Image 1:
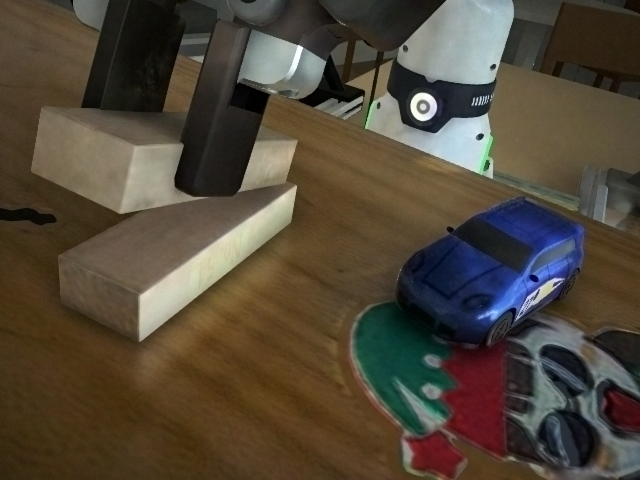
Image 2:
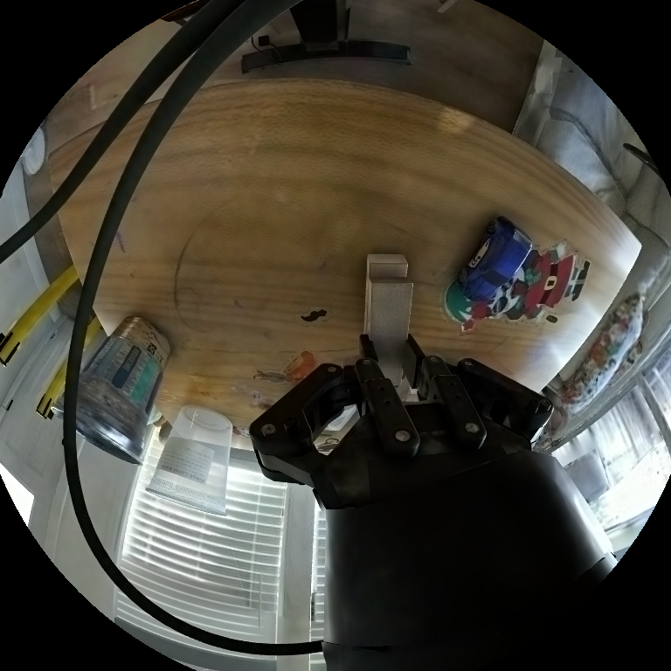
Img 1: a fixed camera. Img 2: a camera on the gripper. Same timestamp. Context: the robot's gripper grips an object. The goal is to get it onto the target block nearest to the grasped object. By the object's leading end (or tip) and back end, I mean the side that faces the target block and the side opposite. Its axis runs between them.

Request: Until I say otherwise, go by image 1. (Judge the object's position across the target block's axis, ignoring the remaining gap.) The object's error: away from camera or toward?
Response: Toward the camera.

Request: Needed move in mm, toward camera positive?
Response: -5 mm

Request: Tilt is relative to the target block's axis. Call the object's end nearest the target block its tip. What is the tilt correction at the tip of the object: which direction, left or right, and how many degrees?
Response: Right, 10°

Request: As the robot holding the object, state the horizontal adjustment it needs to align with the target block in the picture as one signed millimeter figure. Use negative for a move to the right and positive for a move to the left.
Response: -4 mm

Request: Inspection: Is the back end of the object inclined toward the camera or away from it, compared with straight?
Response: The back end is inclined 12° away from the camera.

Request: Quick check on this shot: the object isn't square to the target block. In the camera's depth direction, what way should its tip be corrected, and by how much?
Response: Away from the camera, 12°
